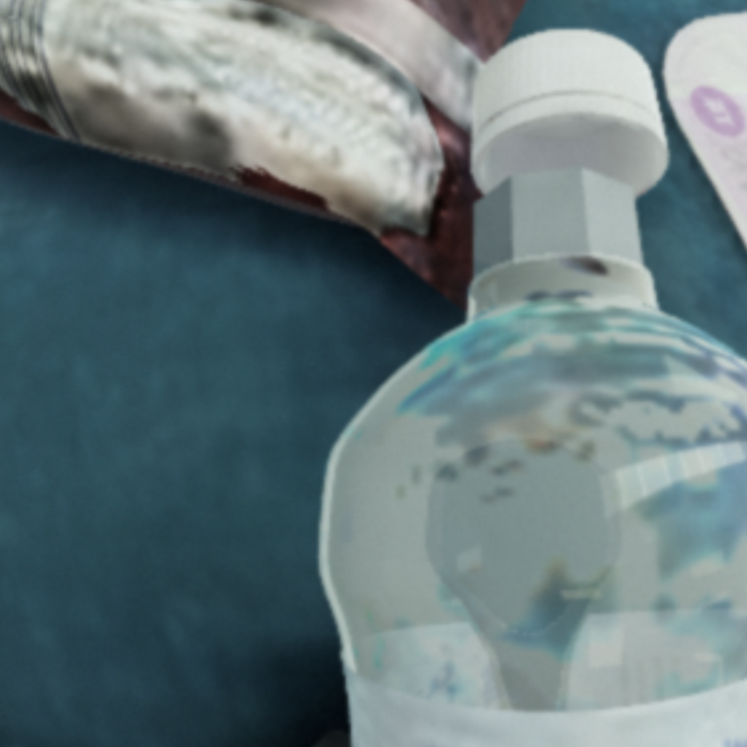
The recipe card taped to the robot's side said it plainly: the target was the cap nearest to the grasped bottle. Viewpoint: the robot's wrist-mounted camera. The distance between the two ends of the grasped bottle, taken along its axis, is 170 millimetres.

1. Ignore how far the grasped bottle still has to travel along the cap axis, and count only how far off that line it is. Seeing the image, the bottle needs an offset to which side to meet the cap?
The right
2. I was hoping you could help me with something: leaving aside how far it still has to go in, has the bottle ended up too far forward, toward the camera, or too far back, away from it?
back
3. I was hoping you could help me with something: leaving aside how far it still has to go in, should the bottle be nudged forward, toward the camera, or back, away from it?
forward
